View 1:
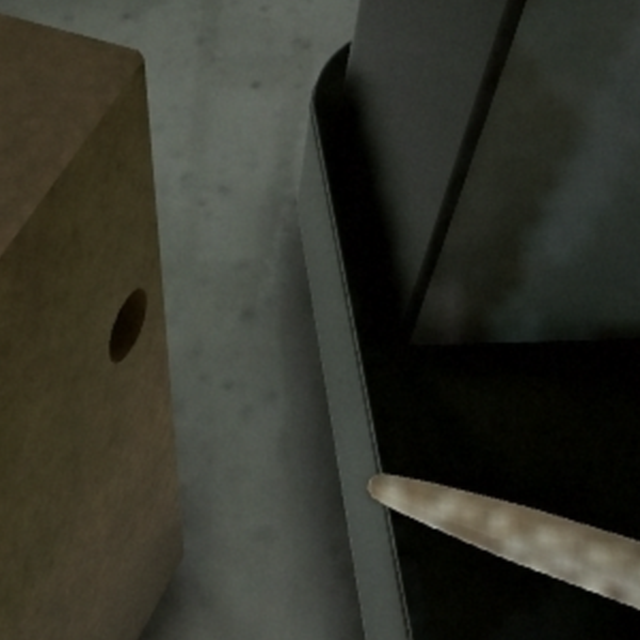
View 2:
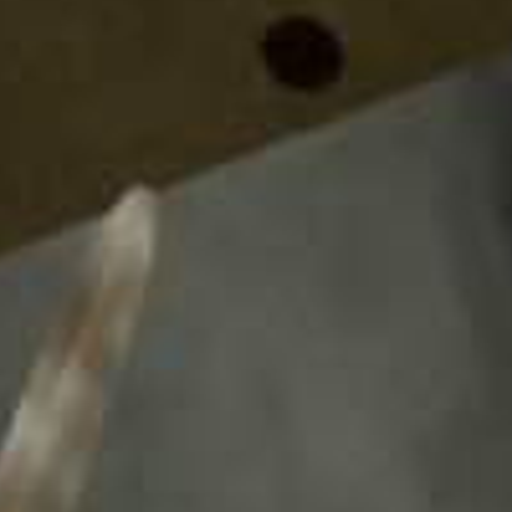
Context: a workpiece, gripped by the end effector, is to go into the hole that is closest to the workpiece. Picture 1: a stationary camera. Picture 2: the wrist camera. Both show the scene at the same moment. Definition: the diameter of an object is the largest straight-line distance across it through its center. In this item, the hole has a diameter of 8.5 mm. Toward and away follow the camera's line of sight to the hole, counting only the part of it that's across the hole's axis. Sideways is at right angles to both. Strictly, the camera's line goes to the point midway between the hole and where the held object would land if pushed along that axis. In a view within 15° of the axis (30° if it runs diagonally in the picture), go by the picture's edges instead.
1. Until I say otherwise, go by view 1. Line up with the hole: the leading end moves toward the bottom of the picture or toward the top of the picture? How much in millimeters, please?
up, 6.0 mm
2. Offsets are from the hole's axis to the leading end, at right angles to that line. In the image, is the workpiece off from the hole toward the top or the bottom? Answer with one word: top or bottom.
bottom
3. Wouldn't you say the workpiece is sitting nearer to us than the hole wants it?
No
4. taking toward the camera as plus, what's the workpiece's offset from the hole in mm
-2.9 mm
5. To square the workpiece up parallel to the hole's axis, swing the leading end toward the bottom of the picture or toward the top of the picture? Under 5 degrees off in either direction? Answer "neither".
neither
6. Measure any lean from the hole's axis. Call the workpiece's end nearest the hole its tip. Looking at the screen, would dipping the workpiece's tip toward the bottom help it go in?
No
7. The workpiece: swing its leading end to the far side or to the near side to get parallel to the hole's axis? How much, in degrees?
near side, 19 degrees
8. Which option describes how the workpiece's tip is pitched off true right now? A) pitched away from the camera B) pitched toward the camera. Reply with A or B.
A
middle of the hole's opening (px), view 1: (128, 326)
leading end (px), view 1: (371, 483)
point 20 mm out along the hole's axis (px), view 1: (299, 391)
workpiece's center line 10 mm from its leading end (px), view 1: (467, 516)
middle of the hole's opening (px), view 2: (301, 54)
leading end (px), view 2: (142, 198)
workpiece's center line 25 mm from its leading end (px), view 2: (105, 295)
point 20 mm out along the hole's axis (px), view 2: (244, 155)
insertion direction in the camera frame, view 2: [0.34, -0.38, 0.86]
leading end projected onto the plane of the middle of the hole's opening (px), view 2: (238, 43)
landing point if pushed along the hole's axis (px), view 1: (117, 379)
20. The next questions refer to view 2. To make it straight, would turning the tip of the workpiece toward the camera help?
Yes
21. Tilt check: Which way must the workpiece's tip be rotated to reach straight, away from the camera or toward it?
The tip must be rotated 19° toward the camera.
